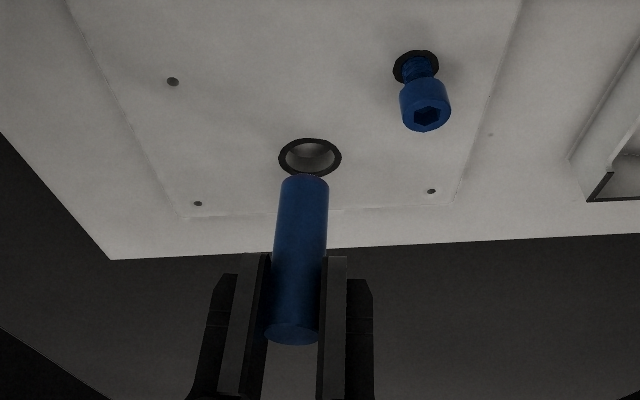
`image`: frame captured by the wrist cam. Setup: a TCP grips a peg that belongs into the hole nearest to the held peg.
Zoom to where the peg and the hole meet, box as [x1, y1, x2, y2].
[120, 90, 420, 390]
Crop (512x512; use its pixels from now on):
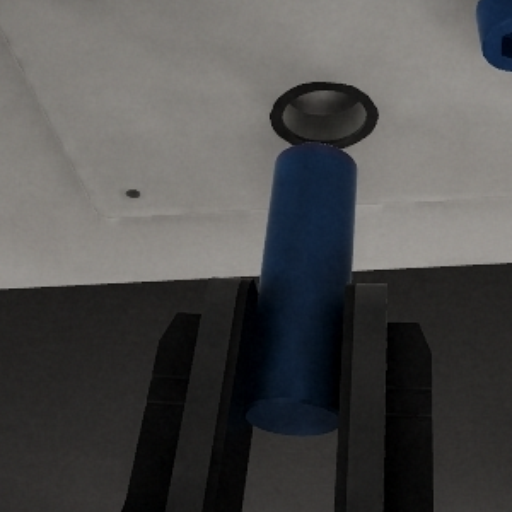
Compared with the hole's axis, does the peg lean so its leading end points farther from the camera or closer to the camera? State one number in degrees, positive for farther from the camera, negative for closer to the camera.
1.0
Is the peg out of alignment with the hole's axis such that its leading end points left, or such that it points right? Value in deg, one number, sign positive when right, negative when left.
5.4
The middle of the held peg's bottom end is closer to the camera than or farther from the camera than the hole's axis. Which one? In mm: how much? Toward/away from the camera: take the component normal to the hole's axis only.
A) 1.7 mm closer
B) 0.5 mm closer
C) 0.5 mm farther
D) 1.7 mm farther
A
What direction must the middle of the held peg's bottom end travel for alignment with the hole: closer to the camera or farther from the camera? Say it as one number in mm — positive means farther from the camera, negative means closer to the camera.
1.7
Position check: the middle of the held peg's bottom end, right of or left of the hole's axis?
Left
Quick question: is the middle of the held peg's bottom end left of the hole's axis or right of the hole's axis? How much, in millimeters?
Left, 1.9 mm
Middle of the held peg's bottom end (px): (316, 167)
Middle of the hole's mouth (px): (324, 118)
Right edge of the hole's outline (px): (366, 117)
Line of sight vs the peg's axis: 53.3°
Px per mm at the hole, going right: 4.9
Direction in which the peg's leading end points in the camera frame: [0.06, -0.81, 0.58]
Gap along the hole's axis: 13.4 mm
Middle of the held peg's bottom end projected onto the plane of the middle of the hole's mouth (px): (314, 113)
